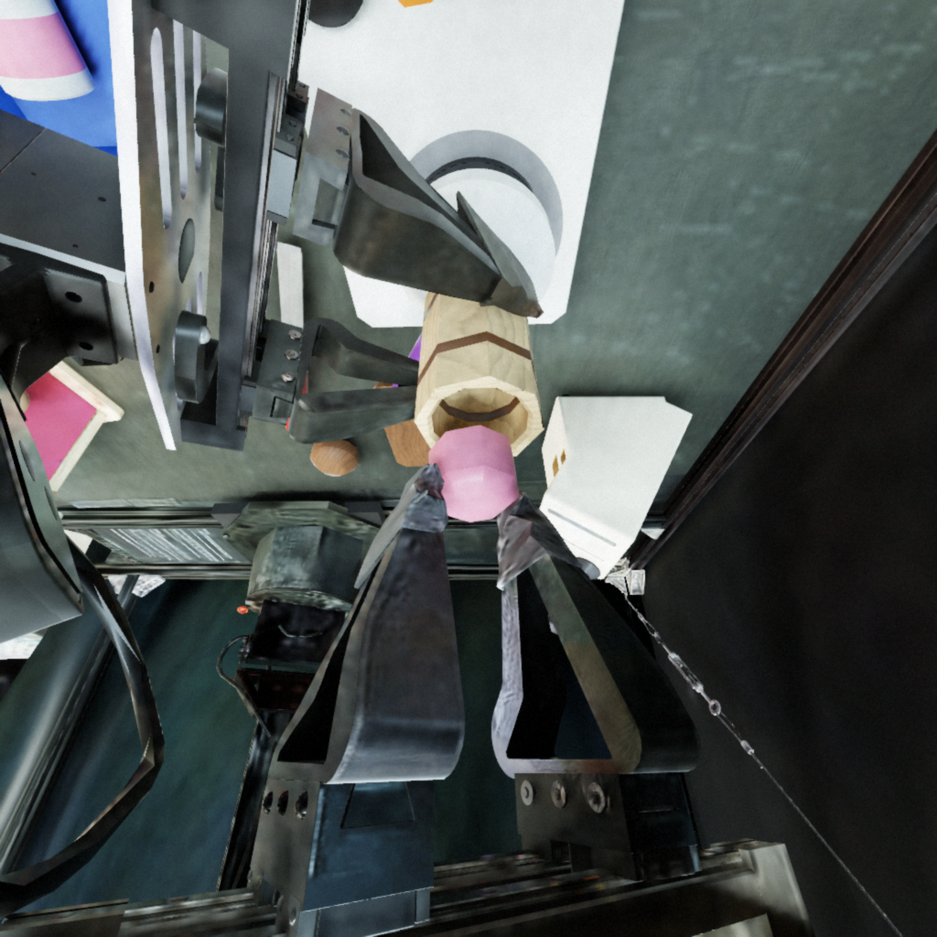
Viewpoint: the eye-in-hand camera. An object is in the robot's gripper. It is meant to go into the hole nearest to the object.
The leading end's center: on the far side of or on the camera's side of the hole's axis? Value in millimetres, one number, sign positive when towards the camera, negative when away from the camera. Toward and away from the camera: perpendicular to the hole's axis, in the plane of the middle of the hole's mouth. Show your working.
Leading end at (471, 445), hole at (480, 425)
Gap along the axis ≈ 5.9 mm
Pushed straight in, it lands at (471, 432)
Its miss has a component of 6.4 px away from the camera
Scale that way ≈ 1.87 px/mm
Offset = 6.4 / 1.87 = 3.4 mm
Answer: -3.4
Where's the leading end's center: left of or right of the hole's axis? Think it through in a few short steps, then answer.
Leading end at (471, 445), hole at (480, 425)
Gap along the axis ≈ 5.9 mm
Pushed straight in, it lands at (471, 432)
Its miss has a component of 9.7 px left
Scale that way ≈ 2.86 px/mm
Offset = 9.7 / 2.86 = 3.4 mm
Answer: left
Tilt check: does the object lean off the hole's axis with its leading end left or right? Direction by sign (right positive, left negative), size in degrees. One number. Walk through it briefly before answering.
Leading end at (471, 445)
20 mm back along its center line: (474, 492)
If it were straight, that would be at (471, 494)
The difference has a component of 3.5 px right
At about 3.16 px/mm, that's 3.5 / 3.16 = 1.1 mm
Its back end leans asin(1.1 / 20) = 3° that way, so its leading end points left
Answer: -3
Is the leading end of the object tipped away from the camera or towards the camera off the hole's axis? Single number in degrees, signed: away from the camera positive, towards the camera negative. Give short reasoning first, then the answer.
If it were straight, the object would be seen about 51° from end-on
It's seen about 49° from end-on
Its back end leans 51 - 49 = 2° towards the camera, so its leading end points away from the camera
Answer: 2
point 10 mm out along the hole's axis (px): (481, 448)
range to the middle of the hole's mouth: 14.6 cm
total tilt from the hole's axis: 4°
